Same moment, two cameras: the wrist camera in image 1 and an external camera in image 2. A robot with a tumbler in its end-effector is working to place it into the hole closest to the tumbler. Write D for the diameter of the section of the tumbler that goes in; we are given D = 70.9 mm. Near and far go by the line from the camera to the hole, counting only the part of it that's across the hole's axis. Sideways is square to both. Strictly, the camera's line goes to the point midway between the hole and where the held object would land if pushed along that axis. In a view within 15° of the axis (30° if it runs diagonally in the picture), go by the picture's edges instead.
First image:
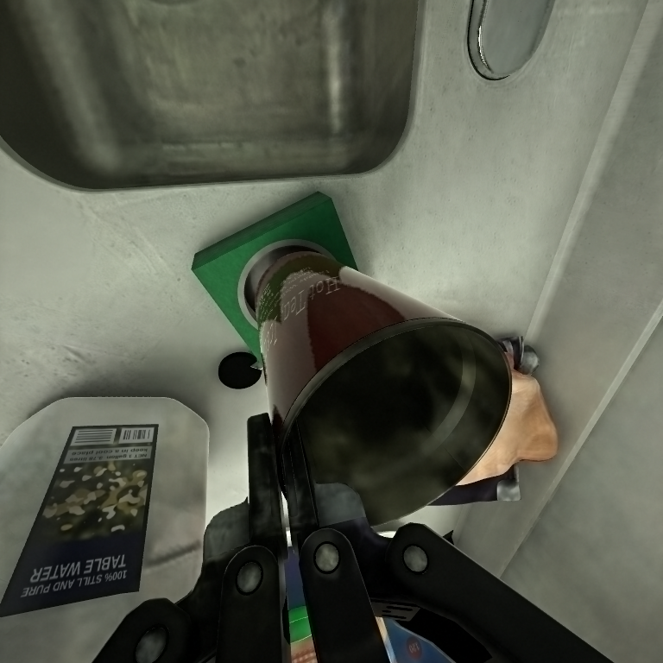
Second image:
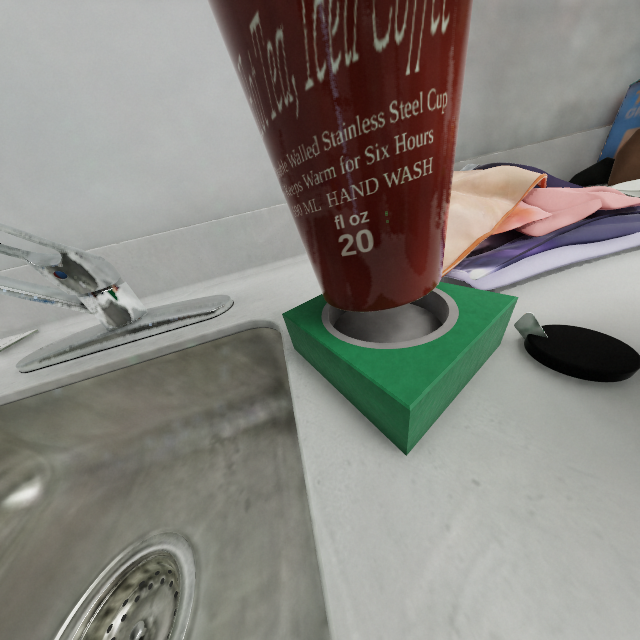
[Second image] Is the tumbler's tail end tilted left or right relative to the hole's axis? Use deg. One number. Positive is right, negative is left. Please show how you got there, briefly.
Leading end at (376, 283)
50 mm back along its center line: (363, 192)
If it were straight, that would be at (372, 189)
The difference has a component of 9.8 px left
At about 2.12 px/mm, that's 9.8 / 2.12 = 4.6 mm
Its tail end leans asin(4.6 / 50) = 5° that way, so its leading end points right
=> -5
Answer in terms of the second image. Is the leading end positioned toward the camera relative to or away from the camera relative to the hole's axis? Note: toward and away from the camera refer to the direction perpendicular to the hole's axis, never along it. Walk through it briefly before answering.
The second image: leading end at (376, 283), hole at (382, 306)
The first image: leading end at (303, 299), hole at (293, 293)
Let g be the gap along the axis, d the offset away from the second image's camera, and s the offset to the right in the second image
s ≈ -3.1 mm
In the second image it looks 14.6 mm out along the axis: 0.86 g + 0.51 d + 0.01 s = 14.6
In the first image it looks 4.5 mm across the axis (right is positive): 0.69 d - 0.72 s = 4.5
Solving: g = 15.1 mm, d = 3.3 mm
=> Away
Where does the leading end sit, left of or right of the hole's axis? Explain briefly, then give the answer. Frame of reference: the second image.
Leading end at (376, 283), hole at (382, 306)
Gap along the axis ≈ 15.0 mm
Pushed straight in, it lands at (377, 303)
Its miss has a component of 4.9 px left
Scale that way ≈ 1.59 px/mm
Offset = 4.9 / 1.59 = 3.1 mm
=> Left
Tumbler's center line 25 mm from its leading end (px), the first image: (312, 311)
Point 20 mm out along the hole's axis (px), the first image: (298, 304)
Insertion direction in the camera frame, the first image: [-0.29, -0.50, 0.81]
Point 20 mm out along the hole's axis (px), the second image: (382, 277)
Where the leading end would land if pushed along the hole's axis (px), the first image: (299, 290)
